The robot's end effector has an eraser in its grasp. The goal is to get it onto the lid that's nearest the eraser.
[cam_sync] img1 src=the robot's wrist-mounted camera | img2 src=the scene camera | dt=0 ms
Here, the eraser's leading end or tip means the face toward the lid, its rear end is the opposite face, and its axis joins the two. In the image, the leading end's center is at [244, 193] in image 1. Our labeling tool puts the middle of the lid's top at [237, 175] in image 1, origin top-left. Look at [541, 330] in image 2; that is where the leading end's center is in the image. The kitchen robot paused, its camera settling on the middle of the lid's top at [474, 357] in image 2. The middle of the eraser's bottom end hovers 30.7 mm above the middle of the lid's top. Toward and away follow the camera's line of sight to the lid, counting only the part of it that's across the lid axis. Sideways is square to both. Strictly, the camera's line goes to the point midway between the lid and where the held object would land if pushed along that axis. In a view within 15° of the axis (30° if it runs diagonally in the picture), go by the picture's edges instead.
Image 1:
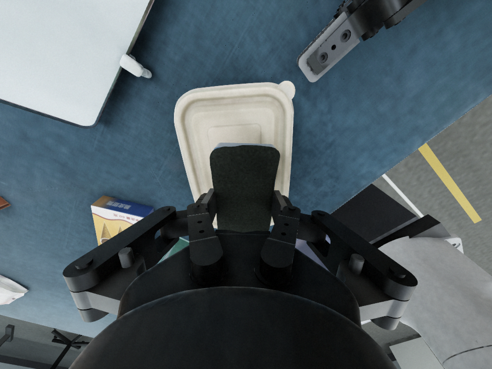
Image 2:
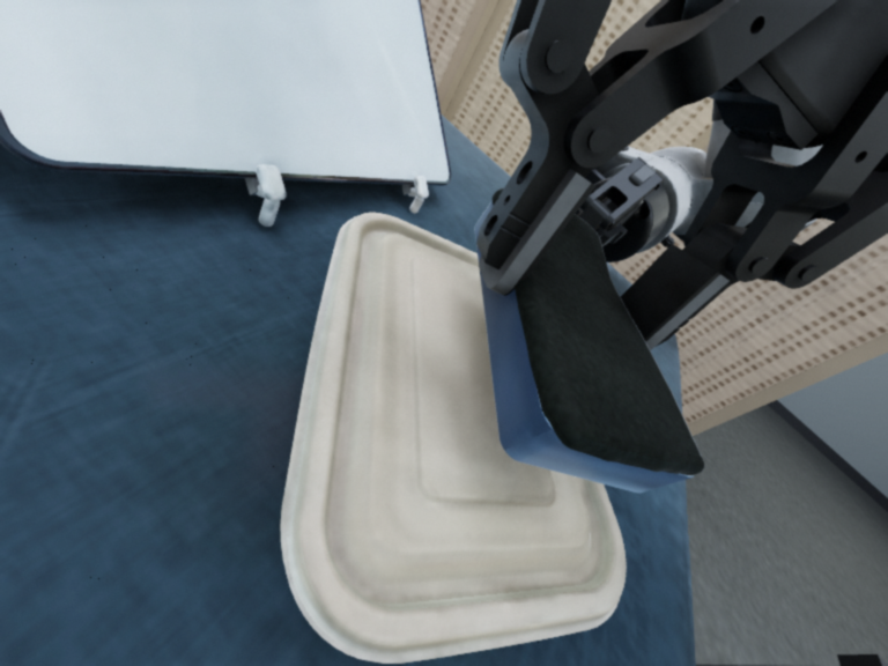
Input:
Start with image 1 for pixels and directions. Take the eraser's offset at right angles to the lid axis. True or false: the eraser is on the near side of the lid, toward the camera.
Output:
False
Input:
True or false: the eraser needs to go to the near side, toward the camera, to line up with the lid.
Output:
True
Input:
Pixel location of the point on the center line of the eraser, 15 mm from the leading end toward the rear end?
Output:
[244, 202]
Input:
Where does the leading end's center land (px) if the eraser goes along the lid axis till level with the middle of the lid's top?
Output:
[245, 180]
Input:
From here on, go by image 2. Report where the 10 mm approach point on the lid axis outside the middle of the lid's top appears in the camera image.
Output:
[487, 343]
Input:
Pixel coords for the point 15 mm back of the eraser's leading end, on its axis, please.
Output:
[571, 305]
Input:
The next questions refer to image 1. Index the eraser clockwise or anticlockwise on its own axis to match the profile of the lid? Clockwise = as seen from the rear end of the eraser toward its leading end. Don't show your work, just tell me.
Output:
anticlockwise
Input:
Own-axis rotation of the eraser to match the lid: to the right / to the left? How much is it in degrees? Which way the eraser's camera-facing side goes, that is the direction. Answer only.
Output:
5 degrees left
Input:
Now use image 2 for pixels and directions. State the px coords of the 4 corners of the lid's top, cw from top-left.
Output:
[410, 251], [500, 288], [564, 507], [419, 496]
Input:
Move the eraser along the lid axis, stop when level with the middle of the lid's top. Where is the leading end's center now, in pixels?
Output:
[492, 374]
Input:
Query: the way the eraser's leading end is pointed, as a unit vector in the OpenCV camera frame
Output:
[-0.51, 0.59, 0.63]
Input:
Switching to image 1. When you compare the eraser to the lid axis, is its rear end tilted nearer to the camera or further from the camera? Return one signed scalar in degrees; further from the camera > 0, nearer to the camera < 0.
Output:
1
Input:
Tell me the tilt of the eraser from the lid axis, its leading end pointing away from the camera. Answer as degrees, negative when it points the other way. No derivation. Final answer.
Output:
-1
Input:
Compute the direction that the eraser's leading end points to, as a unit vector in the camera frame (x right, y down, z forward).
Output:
[0.00, -0.50, 0.87]
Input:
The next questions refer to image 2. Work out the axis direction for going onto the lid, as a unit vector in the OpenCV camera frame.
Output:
[-0.50, 0.60, 0.63]
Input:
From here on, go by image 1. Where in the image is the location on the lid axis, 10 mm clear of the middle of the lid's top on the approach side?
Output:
[237, 179]
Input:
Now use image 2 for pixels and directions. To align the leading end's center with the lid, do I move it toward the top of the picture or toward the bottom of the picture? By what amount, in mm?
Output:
11 mm up
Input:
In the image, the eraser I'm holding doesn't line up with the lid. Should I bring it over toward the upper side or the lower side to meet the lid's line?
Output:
upper
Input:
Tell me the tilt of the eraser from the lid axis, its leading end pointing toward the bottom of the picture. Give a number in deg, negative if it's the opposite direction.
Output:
-1
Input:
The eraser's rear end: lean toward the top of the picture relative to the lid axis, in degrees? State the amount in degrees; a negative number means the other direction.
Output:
-1
